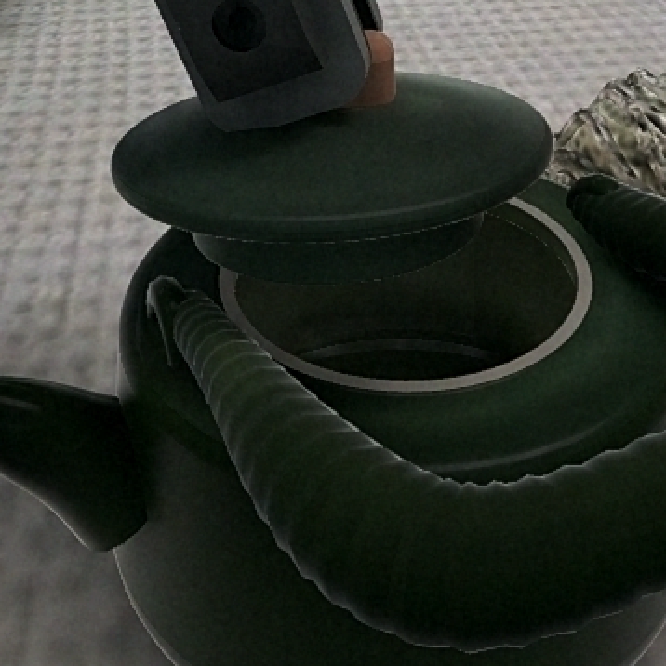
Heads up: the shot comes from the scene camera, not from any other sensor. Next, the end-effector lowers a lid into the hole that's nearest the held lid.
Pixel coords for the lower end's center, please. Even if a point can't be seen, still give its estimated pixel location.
[338, 218]

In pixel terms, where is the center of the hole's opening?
[405, 266]

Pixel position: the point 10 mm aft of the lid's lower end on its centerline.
[334, 153]

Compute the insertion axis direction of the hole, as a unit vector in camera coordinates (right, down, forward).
[-0.01, 0.85, 0.53]

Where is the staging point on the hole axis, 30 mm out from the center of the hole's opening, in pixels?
[408, 86]

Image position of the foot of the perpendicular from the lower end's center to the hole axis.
[406, 209]

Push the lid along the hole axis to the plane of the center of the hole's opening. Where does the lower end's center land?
[340, 275]

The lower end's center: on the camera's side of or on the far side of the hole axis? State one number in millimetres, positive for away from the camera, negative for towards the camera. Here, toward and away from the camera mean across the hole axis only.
-2.3

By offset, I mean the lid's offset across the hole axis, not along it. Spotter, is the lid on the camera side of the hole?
Yes

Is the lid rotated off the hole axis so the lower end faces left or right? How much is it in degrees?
3° right

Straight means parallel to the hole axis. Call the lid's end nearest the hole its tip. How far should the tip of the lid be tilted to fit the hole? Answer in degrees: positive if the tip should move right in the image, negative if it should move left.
-3°

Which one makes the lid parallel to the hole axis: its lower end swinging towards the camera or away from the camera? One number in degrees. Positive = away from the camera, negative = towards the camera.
+8
